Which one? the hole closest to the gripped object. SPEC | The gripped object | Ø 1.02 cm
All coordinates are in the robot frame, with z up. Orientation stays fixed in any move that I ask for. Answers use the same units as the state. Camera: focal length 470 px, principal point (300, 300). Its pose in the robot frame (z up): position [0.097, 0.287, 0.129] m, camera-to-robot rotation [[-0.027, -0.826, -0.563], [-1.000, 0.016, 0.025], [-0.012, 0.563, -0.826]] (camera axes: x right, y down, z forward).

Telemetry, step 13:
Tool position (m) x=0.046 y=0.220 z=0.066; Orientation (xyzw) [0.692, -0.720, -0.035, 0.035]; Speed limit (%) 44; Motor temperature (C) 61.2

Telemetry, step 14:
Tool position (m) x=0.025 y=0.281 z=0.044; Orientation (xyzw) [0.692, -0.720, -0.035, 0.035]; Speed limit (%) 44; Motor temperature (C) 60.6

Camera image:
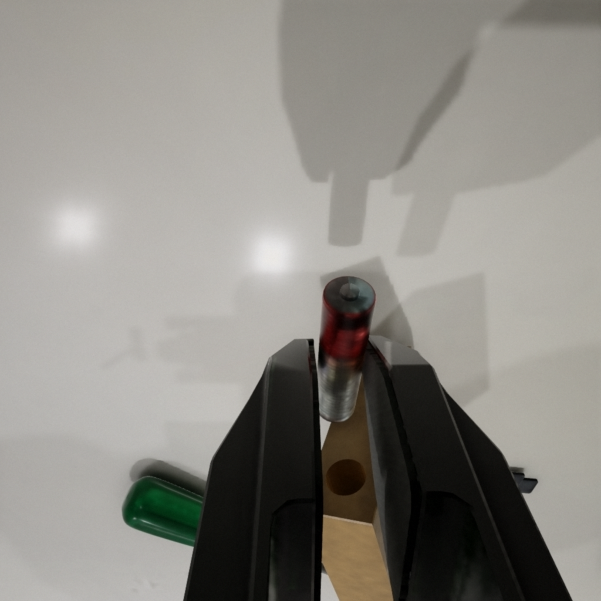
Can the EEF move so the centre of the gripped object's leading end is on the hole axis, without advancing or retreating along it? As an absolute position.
x=0.025 y=0.282 z=0.053
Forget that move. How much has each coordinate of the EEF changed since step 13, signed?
x=-0.021 y=0.061 z=-0.022
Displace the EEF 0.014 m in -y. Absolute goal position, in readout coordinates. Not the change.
x=0.025 y=0.267 z=0.044
